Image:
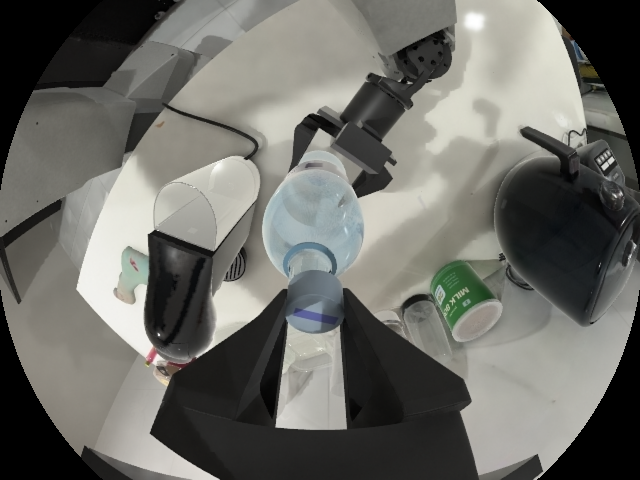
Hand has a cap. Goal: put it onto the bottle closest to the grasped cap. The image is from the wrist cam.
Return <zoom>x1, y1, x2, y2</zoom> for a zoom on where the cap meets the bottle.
<zoom>260, 240, 360, 340</zoom>
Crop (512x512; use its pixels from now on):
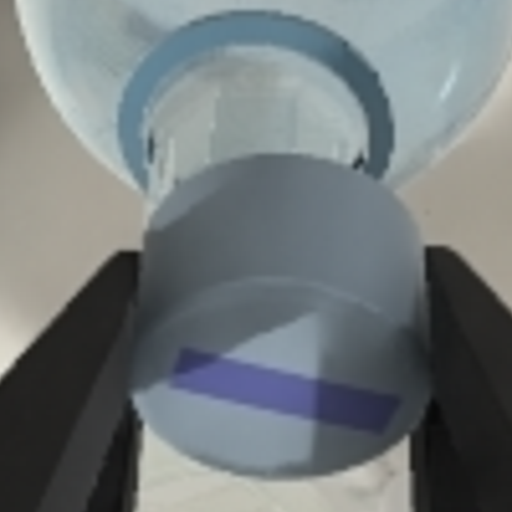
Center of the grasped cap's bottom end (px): (282, 265)
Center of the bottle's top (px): (245, 241)
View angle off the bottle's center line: 41°

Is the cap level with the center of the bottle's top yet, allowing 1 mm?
No
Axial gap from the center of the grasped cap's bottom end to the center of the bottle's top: 5.4 mm
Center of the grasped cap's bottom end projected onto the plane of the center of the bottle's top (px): (284, 231)
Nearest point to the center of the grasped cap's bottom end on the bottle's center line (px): (242, 275)
